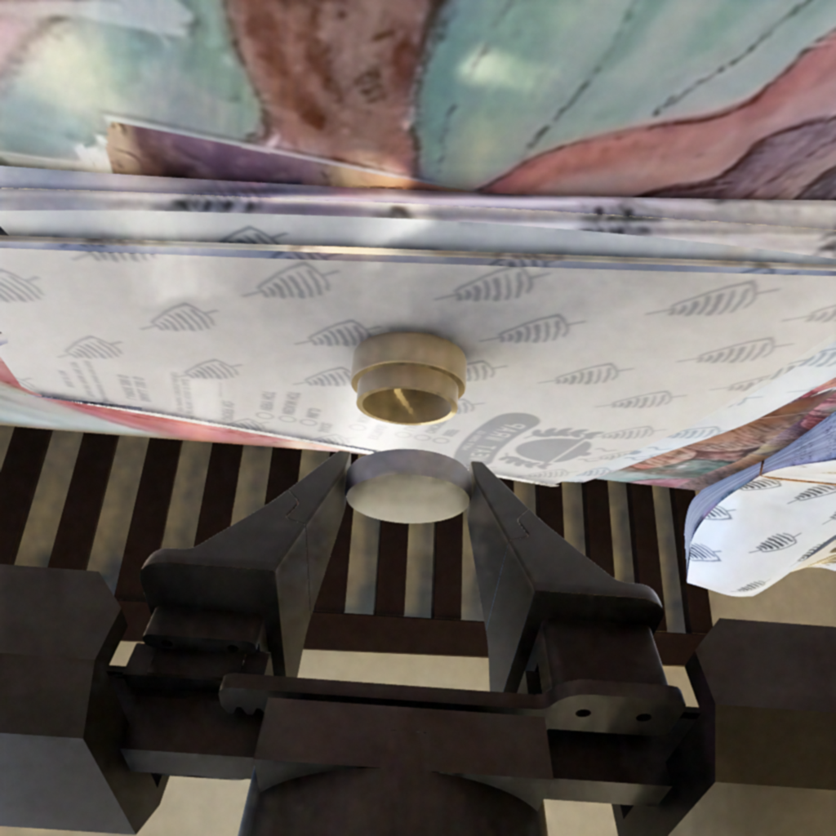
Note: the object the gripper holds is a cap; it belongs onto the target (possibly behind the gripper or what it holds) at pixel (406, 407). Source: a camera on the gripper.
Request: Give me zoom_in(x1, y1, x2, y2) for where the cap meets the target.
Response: zoom_in(320, 350, 510, 540)
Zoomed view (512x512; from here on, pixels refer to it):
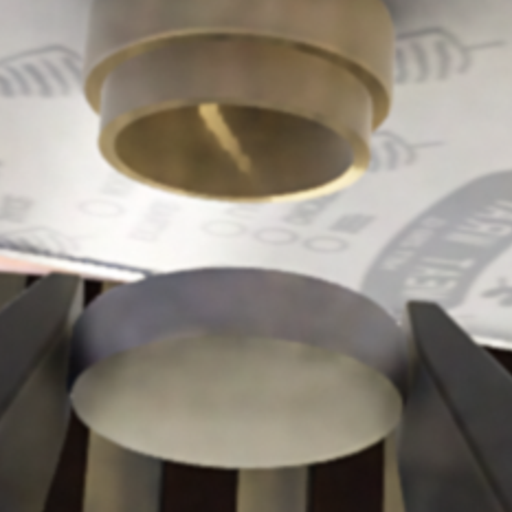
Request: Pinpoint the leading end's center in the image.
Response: (239, 343)
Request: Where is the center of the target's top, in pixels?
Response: (233, 154)
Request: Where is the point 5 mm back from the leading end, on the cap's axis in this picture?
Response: (237, 382)
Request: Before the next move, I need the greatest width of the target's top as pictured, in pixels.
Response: 274 px
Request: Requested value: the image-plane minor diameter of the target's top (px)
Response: 106 px
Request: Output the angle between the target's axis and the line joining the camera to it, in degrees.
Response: 68°
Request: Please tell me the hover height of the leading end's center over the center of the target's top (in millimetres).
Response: 23.8 mm
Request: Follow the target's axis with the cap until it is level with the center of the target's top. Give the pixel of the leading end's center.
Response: (249, 155)
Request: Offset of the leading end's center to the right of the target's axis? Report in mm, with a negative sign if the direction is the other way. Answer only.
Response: 1.9
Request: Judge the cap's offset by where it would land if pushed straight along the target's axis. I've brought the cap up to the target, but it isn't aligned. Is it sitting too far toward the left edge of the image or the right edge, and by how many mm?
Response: The right edge, 1.9 mm
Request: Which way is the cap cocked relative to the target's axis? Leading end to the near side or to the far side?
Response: Far side
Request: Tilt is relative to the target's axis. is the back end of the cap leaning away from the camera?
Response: no
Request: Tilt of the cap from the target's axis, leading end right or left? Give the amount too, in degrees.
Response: Left, 1°
